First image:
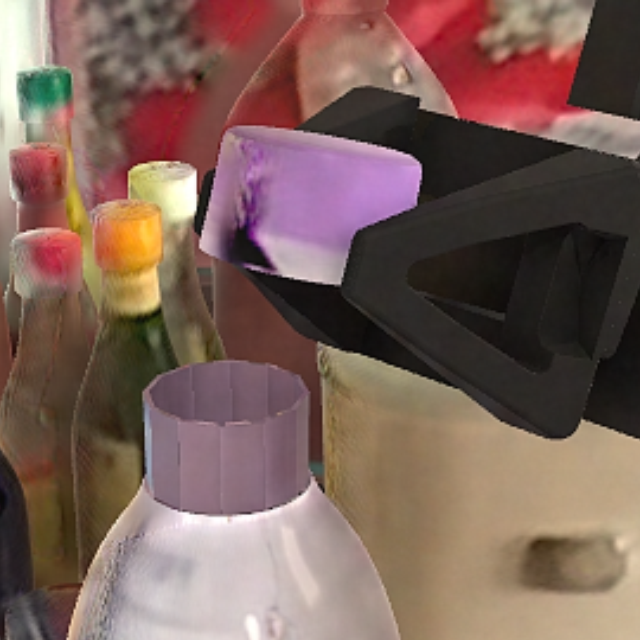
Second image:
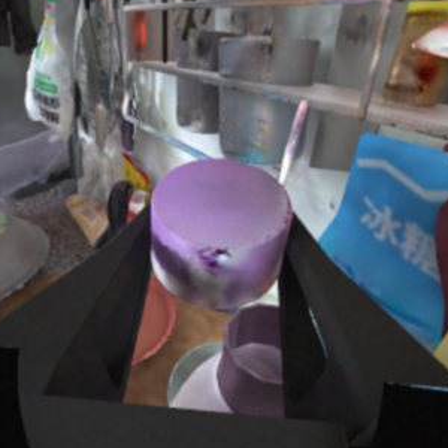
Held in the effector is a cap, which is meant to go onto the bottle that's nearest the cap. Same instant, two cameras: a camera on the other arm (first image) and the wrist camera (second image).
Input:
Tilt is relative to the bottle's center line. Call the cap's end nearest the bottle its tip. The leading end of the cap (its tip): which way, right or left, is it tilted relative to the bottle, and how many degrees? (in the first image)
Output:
Left, 11°
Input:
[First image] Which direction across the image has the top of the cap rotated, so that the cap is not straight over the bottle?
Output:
Right
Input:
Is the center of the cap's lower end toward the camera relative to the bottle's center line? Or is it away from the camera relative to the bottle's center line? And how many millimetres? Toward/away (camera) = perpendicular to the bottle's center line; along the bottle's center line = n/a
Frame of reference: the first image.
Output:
toward, 20.8 mm
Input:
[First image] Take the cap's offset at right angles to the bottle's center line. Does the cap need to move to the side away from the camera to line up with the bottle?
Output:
Yes
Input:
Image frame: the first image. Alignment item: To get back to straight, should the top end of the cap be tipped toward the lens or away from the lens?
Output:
The top end should be tipped 11° toward the lens.
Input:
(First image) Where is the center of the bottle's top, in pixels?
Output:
(225, 391)
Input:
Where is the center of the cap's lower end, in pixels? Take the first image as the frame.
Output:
(300, 265)
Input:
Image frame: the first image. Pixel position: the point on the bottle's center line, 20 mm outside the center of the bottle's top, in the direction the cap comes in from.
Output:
(224, 317)
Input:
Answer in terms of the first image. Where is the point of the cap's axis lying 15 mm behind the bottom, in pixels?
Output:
(313, 200)
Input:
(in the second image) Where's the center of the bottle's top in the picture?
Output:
(273, 338)
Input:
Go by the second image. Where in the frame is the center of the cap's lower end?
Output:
(216, 251)
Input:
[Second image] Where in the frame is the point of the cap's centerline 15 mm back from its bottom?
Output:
(219, 223)
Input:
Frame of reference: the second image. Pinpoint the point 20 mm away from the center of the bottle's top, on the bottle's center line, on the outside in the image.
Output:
(281, 302)
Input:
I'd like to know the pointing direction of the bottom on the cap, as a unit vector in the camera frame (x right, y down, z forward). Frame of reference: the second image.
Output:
[-0.07, 0.77, 0.63]
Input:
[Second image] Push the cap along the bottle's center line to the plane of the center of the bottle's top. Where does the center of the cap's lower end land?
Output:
(208, 330)
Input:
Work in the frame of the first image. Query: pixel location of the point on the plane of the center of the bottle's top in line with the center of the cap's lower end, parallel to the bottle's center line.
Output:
(299, 423)
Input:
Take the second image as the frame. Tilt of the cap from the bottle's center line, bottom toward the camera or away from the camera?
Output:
away
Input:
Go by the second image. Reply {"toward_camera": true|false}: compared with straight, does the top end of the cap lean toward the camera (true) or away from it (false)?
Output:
{"toward_camera": true}
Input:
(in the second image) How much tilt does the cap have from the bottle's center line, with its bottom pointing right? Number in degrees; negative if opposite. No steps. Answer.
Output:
-2
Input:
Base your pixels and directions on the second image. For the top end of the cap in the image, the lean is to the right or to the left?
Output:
right
